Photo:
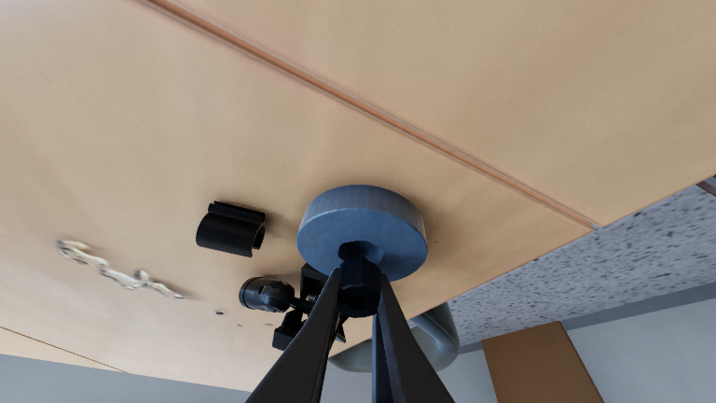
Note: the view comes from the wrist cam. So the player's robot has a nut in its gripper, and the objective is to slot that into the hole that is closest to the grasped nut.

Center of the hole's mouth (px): [360, 254]
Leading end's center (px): [359, 273]
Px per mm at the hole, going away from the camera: 1.1
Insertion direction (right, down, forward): [0.09, -0.69, 0.72]
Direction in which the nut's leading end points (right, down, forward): [0.04, -0.48, 0.88]
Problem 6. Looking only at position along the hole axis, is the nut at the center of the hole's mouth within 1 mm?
No
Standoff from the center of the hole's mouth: 7.5 mm
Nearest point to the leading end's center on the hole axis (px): [359, 268]
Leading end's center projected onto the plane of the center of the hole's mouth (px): [360, 259]
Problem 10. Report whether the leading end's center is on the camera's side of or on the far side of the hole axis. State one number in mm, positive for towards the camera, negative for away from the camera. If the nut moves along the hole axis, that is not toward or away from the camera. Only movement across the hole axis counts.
-4.6
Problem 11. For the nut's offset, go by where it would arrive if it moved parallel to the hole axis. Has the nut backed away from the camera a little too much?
Yes
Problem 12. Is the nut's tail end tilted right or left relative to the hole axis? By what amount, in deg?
Right, 2.0 degrees
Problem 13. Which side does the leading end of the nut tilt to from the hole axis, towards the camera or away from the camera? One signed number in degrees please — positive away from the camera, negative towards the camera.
15.5
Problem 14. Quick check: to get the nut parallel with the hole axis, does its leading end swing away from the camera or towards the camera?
Towards
